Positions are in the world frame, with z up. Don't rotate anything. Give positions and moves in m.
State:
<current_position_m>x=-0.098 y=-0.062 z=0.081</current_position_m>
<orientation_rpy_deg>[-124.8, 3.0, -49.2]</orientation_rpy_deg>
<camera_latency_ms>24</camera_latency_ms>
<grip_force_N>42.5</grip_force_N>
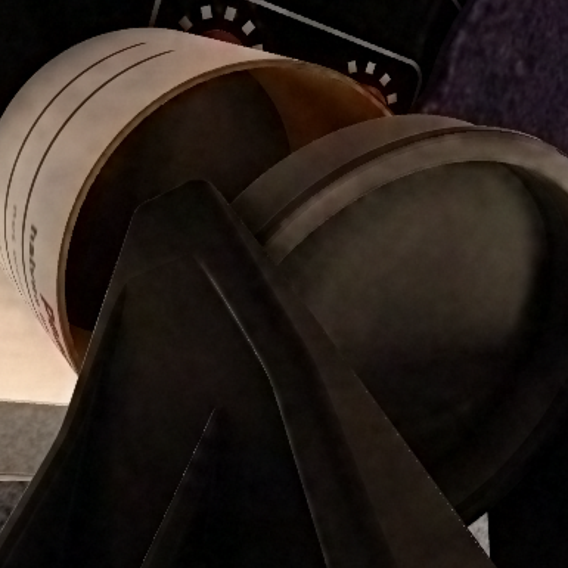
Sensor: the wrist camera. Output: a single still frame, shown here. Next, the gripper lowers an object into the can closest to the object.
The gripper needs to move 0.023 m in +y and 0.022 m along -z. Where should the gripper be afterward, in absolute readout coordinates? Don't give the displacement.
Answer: x=-0.098 y=-0.039 z=0.059

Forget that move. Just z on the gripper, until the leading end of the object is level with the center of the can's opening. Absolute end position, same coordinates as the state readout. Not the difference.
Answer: x=-0.098 y=-0.062 z=0.052
